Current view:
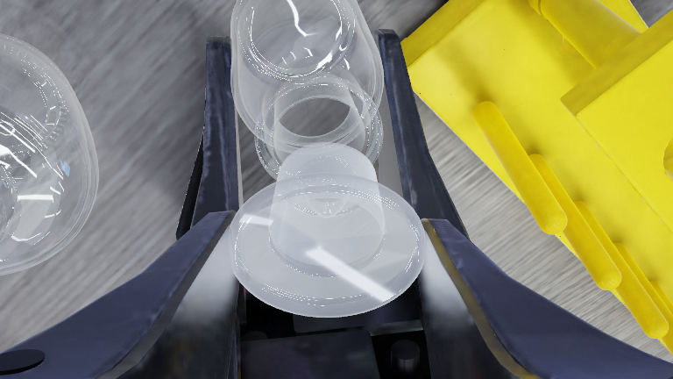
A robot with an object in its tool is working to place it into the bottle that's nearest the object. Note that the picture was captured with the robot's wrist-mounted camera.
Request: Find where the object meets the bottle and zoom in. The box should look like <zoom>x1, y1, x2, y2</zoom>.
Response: <zoom>110, 50, 420, 360</zoom>
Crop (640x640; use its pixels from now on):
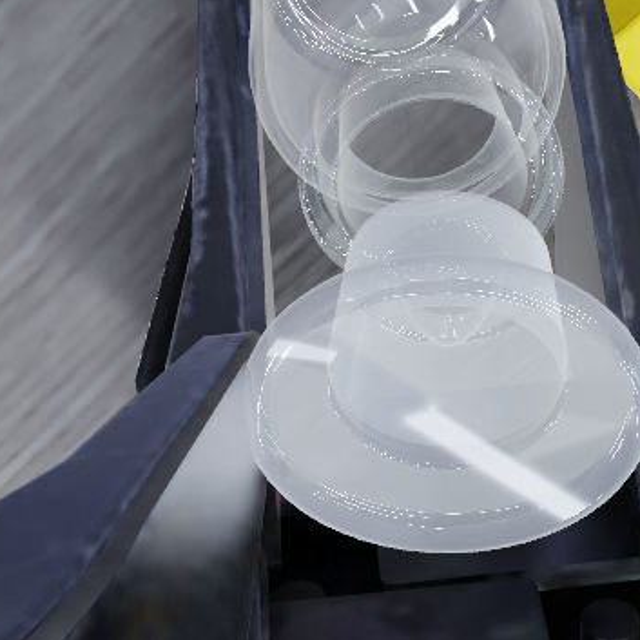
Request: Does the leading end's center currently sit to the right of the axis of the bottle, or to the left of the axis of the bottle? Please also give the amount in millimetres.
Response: 0.3 mm left
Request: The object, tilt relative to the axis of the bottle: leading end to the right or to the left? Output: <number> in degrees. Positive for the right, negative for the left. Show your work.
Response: Leading end at (448, 270)
20 mm back along its center line: (447, 412)
If it were straight, that would be at (472, 388)
The difference has a component of 29.8 px to the left
At about 10.68 px/mm, that's 29.8 / 10.68 = 2.8 mm
Its tail end leans asin(2.8 / 20) = 8° that way, so its leading end points to the right
Answer: 8
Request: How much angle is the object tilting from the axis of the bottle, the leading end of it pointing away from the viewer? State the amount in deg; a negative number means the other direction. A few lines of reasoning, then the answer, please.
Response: If it were straight, the object would be seen about 34° from end-on
It's seen about 42° from end-on
Its tail end leans 42 - 34 = 8° away from the viewer, so its leading end points toward the viewer
Answer: -8
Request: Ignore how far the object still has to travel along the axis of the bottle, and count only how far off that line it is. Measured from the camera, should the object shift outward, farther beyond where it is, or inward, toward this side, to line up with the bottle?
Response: Outward
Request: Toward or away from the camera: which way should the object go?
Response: Away from the camera
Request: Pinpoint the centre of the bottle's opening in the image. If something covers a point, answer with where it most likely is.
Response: (433, 187)
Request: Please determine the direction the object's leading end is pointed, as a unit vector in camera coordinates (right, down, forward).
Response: [-0.01, -0.68, 0.74]
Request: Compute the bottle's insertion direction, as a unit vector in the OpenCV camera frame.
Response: [-0.12, -0.56, 0.82]
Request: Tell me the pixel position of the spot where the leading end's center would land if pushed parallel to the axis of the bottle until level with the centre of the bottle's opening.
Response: (420, 135)
